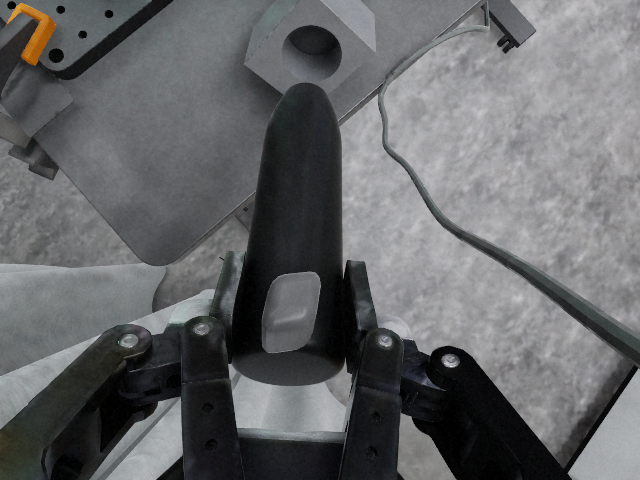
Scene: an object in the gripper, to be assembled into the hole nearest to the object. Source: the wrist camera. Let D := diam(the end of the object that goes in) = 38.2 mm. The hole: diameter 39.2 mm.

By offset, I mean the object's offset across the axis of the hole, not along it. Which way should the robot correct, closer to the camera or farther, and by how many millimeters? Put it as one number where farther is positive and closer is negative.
+10.5 mm
